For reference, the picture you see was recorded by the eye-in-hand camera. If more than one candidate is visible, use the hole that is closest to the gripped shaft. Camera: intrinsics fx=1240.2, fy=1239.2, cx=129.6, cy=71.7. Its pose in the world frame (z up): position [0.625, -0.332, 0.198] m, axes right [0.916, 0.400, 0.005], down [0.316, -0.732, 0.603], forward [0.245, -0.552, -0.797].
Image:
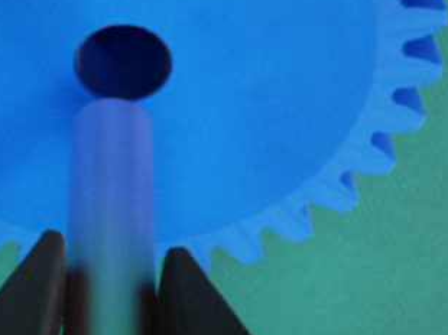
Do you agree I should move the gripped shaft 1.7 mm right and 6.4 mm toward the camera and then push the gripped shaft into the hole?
Not yet. Tilt the gripped shaft's back end 4° toward the camera, pivoting on its leading end. Then make that move, and guide it straight in.
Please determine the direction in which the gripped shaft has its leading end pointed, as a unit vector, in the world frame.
[-0.03, 0.07, -1.00]
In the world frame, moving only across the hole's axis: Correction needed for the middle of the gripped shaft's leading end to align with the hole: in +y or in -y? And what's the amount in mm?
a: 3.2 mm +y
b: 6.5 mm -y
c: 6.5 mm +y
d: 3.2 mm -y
c
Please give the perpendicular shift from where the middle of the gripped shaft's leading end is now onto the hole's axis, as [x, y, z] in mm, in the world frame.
[-1.0, 6.5, 0.0]
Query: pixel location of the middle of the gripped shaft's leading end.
(111, 125)
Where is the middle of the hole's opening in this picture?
(122, 64)
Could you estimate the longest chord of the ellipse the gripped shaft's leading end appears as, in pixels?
80 px
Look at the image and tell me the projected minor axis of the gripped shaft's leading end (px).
57 px
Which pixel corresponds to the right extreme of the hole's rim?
(169, 64)
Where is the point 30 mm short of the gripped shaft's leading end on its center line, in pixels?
(110, 283)
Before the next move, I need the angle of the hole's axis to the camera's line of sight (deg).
37°
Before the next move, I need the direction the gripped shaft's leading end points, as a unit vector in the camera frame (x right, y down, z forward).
[-0.01, -0.66, 0.75]
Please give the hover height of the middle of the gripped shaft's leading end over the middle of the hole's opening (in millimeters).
6.8 mm
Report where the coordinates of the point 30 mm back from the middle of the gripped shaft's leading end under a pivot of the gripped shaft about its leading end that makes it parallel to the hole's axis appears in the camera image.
(109, 271)
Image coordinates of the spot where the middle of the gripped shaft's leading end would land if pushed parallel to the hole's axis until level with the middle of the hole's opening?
(111, 97)
